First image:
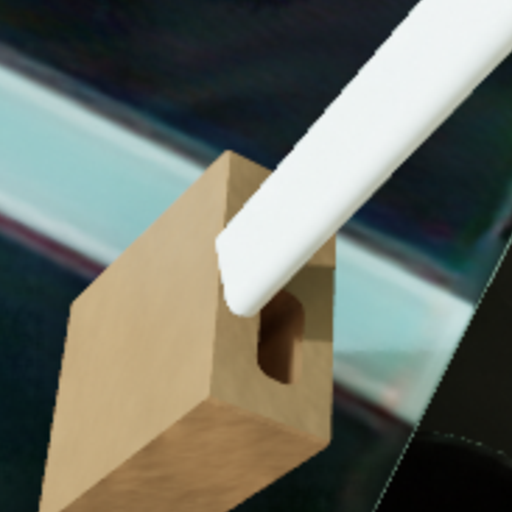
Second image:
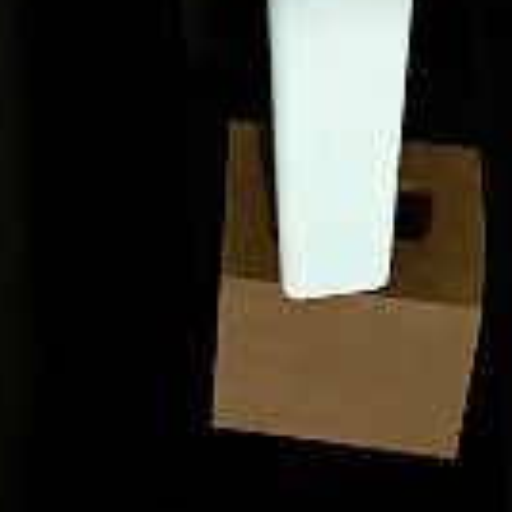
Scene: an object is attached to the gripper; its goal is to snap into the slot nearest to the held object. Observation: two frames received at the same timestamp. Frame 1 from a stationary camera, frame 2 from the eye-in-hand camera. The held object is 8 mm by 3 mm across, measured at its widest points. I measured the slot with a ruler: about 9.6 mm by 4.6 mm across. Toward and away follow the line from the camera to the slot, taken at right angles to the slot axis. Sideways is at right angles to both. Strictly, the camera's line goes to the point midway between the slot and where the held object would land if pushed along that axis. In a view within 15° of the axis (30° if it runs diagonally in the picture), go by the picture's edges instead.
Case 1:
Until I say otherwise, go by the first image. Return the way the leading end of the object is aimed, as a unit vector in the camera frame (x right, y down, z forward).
[-0.54, 0.46, 0.70]
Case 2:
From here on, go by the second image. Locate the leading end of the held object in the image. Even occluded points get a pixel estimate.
[335, 272]
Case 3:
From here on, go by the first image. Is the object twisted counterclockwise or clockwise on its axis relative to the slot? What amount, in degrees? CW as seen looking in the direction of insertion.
counterclockwise, 14°
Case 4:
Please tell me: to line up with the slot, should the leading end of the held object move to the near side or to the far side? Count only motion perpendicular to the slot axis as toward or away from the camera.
far side
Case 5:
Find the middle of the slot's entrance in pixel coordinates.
[281, 334]
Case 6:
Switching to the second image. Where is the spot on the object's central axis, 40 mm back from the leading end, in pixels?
[339, 50]
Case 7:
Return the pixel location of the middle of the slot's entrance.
[371, 206]
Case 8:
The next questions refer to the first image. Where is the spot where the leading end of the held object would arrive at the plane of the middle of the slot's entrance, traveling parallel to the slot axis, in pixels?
[221, 287]
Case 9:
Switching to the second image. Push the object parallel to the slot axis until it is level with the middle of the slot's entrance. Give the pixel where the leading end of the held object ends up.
[334, 285]
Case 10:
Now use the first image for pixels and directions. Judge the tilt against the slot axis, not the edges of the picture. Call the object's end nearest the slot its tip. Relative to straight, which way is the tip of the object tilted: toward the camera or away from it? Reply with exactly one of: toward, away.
away
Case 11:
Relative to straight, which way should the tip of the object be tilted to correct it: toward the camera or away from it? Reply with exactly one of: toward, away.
toward
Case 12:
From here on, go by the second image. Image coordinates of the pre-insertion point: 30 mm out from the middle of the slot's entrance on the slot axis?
[387, 6]
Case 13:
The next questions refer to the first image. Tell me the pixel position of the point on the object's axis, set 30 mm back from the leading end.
[441, 51]
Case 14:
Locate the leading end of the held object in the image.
[237, 274]
